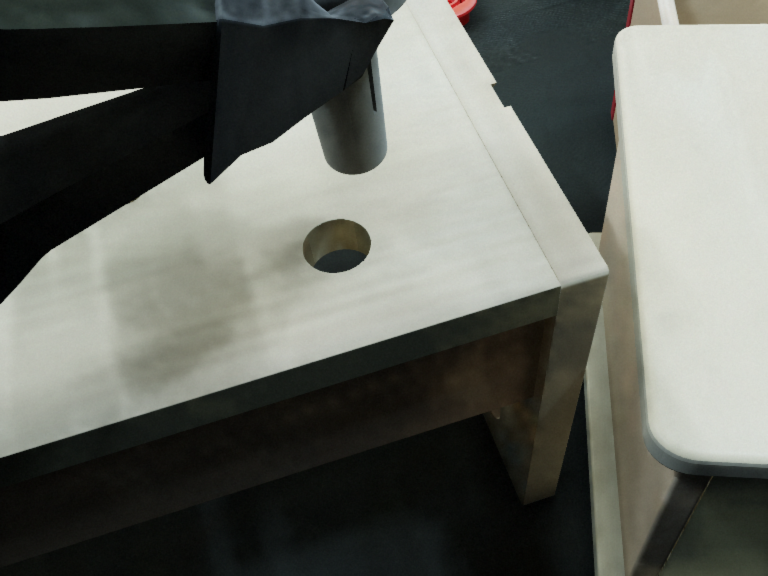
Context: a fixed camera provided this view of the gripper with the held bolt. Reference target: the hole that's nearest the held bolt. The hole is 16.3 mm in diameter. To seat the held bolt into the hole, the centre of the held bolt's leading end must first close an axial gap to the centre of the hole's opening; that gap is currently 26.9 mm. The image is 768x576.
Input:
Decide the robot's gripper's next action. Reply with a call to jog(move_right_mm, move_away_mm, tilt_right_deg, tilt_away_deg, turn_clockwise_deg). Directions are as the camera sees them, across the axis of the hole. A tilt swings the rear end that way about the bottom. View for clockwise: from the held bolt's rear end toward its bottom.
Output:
jog(-8.2, -2.6, 2, 5, 0)
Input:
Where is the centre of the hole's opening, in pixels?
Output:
[336, 245]
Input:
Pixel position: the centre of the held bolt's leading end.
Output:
[355, 150]
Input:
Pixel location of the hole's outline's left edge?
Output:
[302, 251]
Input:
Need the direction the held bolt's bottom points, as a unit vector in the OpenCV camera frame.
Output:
[0.10, 0.51, 0.85]
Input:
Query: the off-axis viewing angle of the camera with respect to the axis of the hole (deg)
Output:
40 deg
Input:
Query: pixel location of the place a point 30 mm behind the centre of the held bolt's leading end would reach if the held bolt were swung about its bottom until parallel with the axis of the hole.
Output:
[337, 34]
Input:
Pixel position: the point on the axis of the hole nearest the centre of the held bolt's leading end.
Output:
[319, 165]
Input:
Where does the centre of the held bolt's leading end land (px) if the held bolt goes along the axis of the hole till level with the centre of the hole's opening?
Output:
[368, 231]
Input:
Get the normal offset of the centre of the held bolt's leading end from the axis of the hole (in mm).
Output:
9 mm
